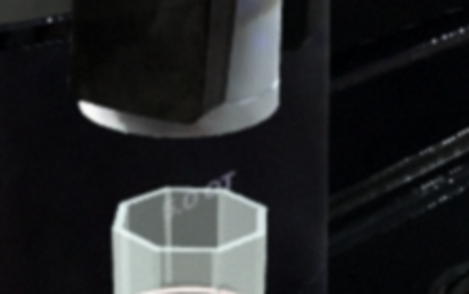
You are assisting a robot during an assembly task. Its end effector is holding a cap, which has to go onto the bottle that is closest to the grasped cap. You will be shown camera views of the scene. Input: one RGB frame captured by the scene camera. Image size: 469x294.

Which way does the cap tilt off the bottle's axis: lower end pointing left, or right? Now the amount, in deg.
Left, 1°

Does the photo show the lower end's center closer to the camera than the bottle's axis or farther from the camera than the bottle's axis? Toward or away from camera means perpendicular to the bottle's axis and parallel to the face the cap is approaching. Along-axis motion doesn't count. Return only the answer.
Farther

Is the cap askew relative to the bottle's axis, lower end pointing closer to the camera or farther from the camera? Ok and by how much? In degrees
0°

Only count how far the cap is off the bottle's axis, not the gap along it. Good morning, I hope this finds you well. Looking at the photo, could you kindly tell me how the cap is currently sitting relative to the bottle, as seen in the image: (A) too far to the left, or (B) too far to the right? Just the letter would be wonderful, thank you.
A

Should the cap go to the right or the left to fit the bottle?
It should go to the right.

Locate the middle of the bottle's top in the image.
[191, 217]

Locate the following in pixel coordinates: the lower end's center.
[178, 102]

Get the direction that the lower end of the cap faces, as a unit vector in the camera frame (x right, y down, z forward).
[0.02, 0.90, 0.44]

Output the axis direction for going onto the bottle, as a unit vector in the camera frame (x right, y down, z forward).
[0.03, 0.90, 0.43]

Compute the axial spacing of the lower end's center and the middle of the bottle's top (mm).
17.3 mm

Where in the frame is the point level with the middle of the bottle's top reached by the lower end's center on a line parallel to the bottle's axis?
[178, 204]
